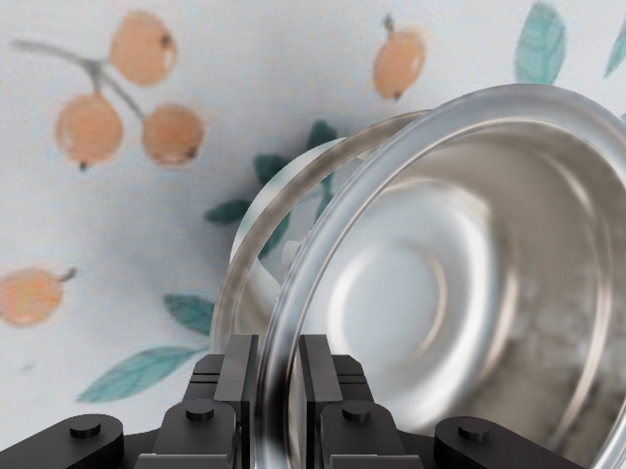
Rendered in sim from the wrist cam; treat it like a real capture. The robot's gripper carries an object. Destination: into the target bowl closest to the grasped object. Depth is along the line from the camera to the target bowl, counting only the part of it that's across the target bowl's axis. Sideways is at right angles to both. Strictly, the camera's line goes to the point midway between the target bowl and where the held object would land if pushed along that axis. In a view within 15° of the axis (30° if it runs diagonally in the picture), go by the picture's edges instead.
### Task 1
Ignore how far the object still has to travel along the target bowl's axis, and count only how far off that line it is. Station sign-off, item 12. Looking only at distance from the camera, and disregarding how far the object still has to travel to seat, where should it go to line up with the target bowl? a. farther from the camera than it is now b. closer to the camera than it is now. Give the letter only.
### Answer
a
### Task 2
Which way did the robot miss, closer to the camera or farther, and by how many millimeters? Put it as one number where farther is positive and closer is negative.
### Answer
-20 mm
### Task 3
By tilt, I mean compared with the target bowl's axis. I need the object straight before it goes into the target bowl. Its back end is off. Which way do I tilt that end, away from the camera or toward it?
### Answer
Away from the camera.
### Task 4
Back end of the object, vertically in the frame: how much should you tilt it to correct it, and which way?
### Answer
12°, down
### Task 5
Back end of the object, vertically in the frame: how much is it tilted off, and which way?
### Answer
12°, up
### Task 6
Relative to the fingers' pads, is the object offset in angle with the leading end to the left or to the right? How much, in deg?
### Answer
28° left
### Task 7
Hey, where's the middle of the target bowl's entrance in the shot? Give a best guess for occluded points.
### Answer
[390, 295]
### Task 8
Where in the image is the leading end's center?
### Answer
[389, 308]
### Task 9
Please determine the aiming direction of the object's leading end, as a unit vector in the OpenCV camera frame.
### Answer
[-0.45, -0.19, 0.87]
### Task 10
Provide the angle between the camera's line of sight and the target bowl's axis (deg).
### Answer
51
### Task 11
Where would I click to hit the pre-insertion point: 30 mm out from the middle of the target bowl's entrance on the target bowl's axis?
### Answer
[448, 349]
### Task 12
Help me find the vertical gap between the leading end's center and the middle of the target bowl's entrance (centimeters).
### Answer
1.9
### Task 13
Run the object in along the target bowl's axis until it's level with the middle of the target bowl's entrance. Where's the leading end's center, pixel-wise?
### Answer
[354, 275]
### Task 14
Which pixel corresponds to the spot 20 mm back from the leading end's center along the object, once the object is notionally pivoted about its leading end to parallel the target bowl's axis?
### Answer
[431, 348]
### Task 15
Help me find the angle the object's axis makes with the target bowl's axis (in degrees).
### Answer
16
